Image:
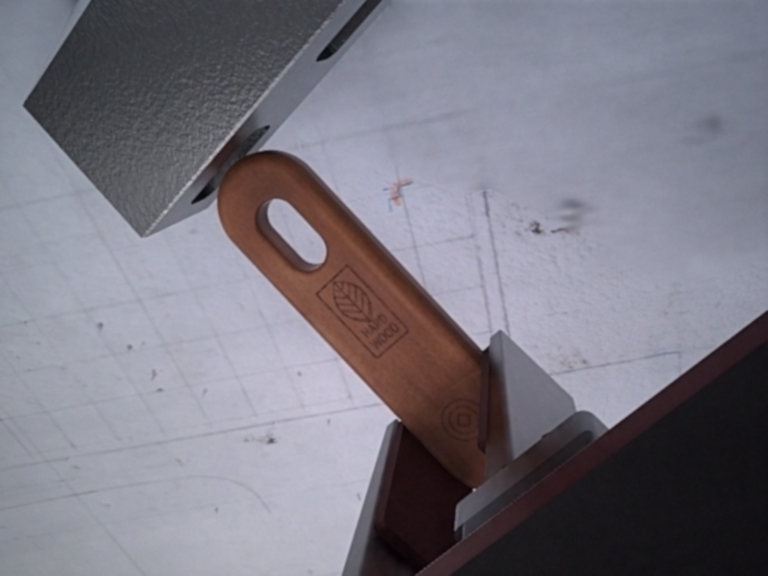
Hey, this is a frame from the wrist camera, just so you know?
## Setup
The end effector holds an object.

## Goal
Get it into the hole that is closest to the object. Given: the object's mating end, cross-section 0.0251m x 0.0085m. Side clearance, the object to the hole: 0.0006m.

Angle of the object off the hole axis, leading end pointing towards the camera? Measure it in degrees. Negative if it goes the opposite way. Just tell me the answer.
1
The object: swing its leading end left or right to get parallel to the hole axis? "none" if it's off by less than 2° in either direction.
none
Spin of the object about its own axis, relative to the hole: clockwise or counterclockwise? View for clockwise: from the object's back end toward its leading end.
clockwise
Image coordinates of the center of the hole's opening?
(229, 165)
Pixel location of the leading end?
(233, 165)
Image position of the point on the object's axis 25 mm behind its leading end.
(309, 246)
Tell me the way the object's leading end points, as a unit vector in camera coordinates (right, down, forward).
[-0.68, -0.73, -0.04]
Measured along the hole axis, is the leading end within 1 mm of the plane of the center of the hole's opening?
yes
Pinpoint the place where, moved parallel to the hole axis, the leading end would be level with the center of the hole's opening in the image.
(233, 164)
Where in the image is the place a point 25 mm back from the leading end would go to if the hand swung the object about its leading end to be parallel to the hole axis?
(307, 247)
